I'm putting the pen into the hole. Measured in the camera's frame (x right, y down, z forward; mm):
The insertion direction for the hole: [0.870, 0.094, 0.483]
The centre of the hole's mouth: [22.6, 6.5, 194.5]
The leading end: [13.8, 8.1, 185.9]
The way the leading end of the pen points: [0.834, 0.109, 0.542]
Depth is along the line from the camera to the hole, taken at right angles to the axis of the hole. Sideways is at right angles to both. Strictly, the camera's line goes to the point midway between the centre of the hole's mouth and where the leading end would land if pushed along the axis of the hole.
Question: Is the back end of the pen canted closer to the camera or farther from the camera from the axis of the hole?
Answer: Closer
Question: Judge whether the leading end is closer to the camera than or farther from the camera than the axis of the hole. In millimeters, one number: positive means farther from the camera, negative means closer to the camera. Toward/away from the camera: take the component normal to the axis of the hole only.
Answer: -3.3
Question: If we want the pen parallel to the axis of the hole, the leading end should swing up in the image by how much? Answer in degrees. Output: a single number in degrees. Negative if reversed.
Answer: +1
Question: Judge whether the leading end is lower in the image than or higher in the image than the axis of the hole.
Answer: Lower
